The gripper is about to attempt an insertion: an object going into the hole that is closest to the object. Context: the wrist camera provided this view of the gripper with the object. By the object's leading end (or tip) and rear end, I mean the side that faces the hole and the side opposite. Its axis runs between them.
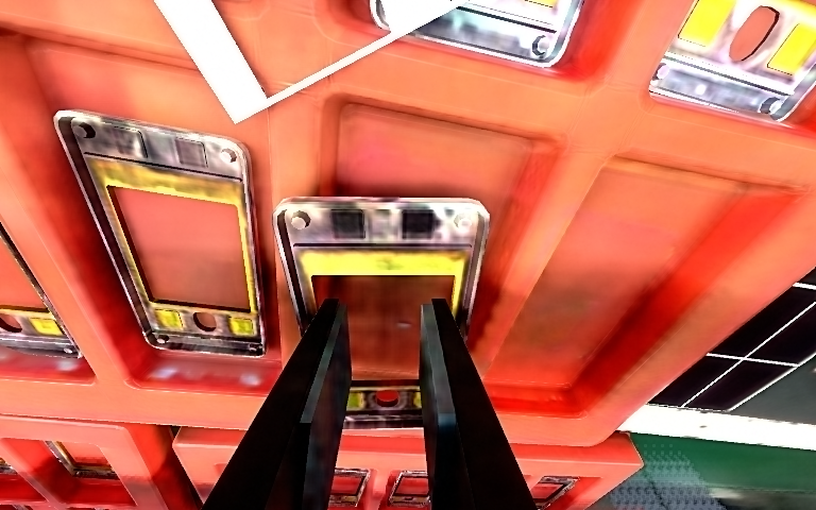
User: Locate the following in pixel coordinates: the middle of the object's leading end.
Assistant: [386, 337]
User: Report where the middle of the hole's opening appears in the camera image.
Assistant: [404, 305]
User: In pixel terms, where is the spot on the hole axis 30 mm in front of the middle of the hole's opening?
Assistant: [407, 381]
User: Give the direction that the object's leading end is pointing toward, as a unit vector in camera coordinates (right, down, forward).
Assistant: [-0.03, -0.55, 0.84]
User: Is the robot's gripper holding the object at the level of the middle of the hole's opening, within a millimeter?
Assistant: no
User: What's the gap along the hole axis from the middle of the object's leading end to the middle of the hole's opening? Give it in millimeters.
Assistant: 15 mm
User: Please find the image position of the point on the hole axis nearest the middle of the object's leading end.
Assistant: [405, 337]
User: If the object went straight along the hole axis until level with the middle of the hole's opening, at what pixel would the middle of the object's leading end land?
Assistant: [387, 305]
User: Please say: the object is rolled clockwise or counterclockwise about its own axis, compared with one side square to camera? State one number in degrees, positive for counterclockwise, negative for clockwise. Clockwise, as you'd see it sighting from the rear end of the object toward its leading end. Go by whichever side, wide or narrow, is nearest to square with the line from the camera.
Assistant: 2
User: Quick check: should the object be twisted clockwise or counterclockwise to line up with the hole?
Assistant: clockwise
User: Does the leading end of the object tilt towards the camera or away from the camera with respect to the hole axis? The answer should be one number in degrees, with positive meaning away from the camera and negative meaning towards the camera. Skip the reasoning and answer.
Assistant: 0
